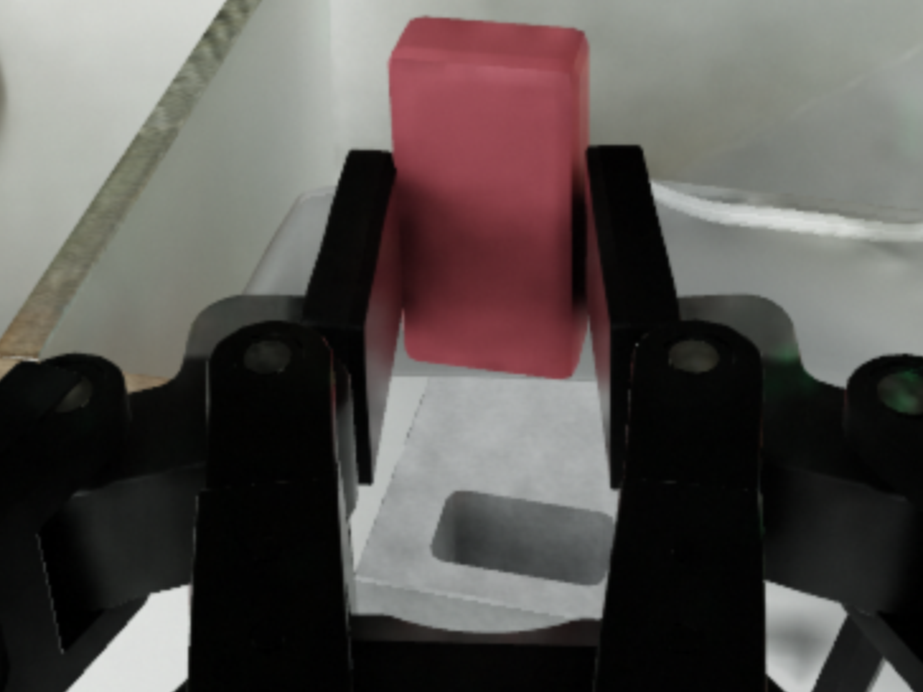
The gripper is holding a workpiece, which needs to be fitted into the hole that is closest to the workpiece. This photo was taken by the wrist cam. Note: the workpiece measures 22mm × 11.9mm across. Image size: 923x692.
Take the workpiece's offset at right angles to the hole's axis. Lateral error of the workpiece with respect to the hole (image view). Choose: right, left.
Left
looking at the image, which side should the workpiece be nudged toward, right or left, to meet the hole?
right
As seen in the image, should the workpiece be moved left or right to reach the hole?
Right
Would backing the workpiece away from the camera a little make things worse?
No
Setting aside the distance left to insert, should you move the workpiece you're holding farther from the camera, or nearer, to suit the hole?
Farther
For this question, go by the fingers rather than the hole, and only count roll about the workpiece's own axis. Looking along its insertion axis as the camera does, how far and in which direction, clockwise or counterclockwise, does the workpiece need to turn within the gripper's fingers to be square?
It needs to turn 11.2° counterclockwise in the fingers.
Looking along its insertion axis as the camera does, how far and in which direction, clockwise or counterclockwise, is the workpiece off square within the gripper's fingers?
It's 11.2° clockwise off square in the fingers.
